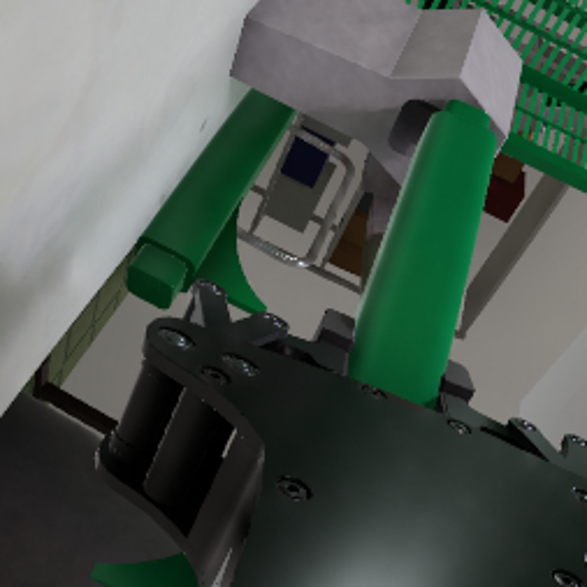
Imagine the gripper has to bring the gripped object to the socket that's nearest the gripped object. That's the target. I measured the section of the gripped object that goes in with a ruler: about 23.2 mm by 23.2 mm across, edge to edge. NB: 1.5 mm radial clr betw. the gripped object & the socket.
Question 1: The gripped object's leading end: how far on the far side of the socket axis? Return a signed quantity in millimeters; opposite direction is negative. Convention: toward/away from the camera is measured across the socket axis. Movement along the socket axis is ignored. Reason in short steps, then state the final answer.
Leading end at (462, 121), socket at (428, 136)
Gap along the axis ≈ 2.3 mm
Pushed straight in, it lands at (464, 118)
Its miss has a component of 28.2 px toward the camera
Scale that way ≈ 2.28 px/mm
Offset = 28.2 / 2.28 = 12.4 mm
Final answer: -12.4
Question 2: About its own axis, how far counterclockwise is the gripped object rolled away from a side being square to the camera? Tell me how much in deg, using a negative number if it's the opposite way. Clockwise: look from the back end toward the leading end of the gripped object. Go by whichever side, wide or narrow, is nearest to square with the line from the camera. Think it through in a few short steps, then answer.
Across its leading end, its midline runs from (441, 112) to (484, 131)
Square to the camera, that would run from (440, 115) to (485, 128)
So it's rolled about 9° clockwise
Final answer: -9
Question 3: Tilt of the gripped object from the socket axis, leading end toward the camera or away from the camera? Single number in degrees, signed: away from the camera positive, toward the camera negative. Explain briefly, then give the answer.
If it were straight, the gripped object would be seen about 36° from end-on
It's seen about 36° from end-on
Its back end leans 36 - 36 = 0°
Final answer: 0
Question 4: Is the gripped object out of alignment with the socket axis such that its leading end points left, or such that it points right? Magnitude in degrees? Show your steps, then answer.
Leading end at (462, 121)
50 mm back along its center line: (434, 220)
If it were straight, that would be at (433, 220)
The difference has a component of 1.1 px right
At about 3.48 px/mm, that's 1.1 / 3.48 = 0.3 mm
Its back end leans asin(0.3 / 50) = 0° that way
Final answer: 0°
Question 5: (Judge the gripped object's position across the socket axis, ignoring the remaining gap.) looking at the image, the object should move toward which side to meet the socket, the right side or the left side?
the left side
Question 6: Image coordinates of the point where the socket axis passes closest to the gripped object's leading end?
(427, 140)
